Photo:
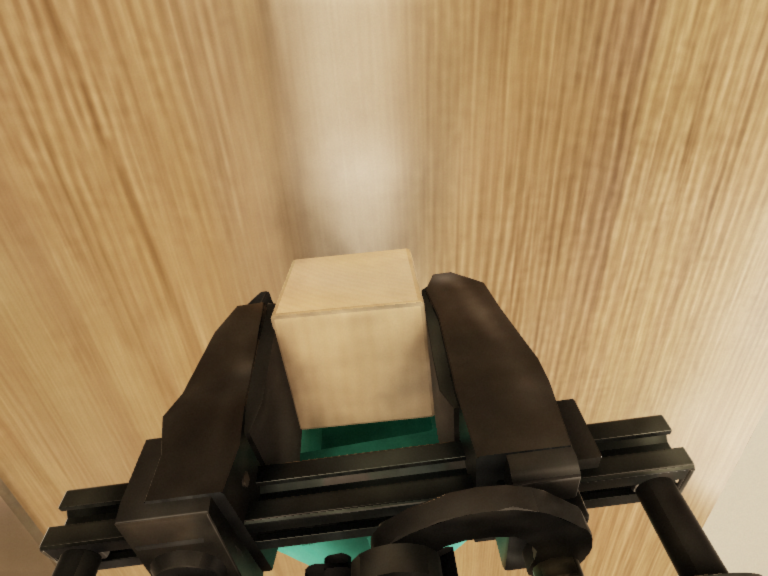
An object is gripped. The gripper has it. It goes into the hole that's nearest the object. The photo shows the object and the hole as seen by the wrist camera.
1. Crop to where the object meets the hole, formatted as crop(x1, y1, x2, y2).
crop(260, 240, 570, 550)
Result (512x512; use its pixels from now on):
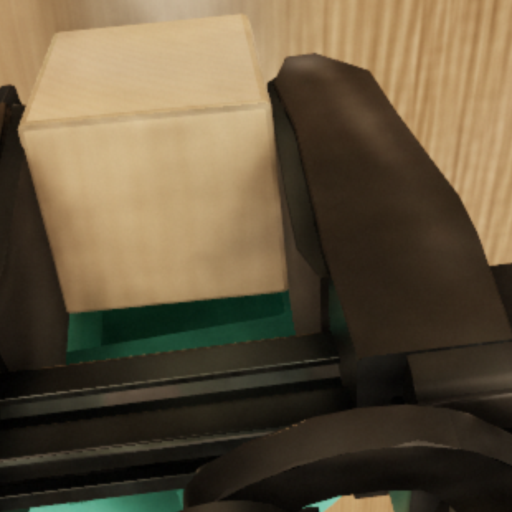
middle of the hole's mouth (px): (170, 255)
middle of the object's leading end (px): (177, 239)
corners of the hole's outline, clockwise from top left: (79, 209), (260, 177), (286, 314), (60, 353)
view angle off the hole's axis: 47.3°
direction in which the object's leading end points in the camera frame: [0.11, 0.91, 0.41]
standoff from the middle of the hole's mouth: 4.3 mm
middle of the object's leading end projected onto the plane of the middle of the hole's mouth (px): (183, 259)

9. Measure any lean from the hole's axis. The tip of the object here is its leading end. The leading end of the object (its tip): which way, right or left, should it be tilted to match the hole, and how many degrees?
Right, 5.6°

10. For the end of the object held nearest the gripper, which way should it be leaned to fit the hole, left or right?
left

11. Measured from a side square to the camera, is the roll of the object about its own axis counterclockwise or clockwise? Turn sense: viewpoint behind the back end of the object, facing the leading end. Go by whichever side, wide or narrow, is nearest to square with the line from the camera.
clockwise

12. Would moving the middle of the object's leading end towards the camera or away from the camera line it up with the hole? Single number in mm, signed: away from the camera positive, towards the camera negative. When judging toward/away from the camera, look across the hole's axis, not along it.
1.7

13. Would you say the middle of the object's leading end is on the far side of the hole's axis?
no

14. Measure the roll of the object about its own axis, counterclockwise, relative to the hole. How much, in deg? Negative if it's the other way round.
-1.1

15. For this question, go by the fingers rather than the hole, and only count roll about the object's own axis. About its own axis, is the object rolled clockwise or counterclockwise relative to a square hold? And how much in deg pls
clockwise, 1.4°

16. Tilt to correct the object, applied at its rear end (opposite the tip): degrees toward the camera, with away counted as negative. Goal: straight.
5.9°
